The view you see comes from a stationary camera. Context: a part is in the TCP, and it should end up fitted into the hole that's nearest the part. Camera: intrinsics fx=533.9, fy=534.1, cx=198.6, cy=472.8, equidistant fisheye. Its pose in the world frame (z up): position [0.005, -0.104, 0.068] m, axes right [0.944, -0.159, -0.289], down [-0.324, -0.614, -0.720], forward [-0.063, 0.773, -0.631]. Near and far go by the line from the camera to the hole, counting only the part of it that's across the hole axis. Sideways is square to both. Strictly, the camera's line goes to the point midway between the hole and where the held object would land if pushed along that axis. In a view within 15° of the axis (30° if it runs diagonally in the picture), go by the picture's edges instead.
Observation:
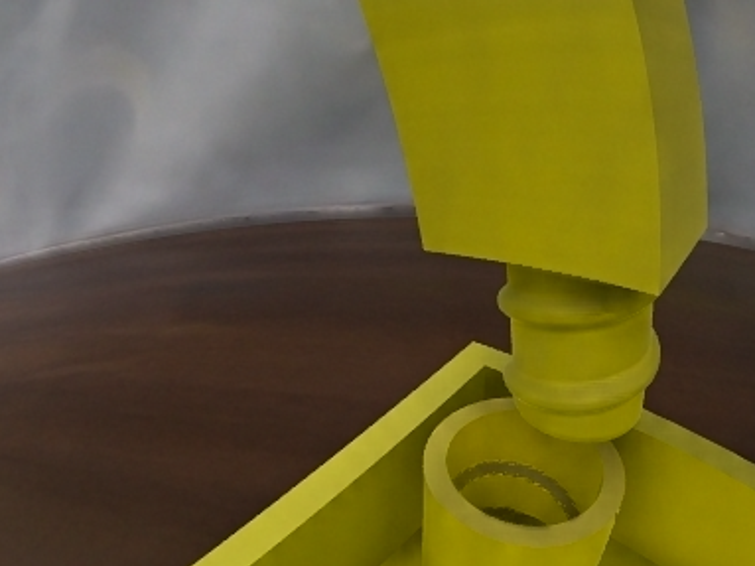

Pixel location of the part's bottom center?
(577, 401)

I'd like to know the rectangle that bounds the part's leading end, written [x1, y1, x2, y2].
[513, 366, 641, 444]

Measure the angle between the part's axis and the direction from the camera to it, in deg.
57

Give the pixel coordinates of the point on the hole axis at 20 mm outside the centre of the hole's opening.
(539, 343)

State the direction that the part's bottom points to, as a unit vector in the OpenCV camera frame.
[0.33, 0.76, 0.56]

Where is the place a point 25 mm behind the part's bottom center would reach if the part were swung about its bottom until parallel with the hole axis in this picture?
(593, 238)

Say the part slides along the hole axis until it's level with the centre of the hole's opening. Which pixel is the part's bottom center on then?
(570, 437)

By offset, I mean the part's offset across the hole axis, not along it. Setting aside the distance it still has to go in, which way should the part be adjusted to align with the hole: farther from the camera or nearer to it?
Nearer

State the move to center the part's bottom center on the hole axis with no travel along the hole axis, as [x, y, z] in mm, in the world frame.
[-9.9, -0.9, 0.0]

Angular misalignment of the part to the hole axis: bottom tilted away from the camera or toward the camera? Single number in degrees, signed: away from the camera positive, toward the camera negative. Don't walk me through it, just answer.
-2

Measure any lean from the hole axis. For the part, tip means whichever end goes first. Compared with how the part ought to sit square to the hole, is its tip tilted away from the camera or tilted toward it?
Toward it

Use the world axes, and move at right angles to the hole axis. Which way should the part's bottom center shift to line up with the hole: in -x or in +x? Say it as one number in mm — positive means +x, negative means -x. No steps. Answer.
-10

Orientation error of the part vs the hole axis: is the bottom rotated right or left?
Right

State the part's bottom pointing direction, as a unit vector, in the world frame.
[0.03, -0.09, -1.00]

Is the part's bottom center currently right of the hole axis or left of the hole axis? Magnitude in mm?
6 mm right

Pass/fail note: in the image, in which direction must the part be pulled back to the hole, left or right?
Left

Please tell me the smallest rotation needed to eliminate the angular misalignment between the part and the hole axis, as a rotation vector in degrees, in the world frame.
[5, 1, 0]
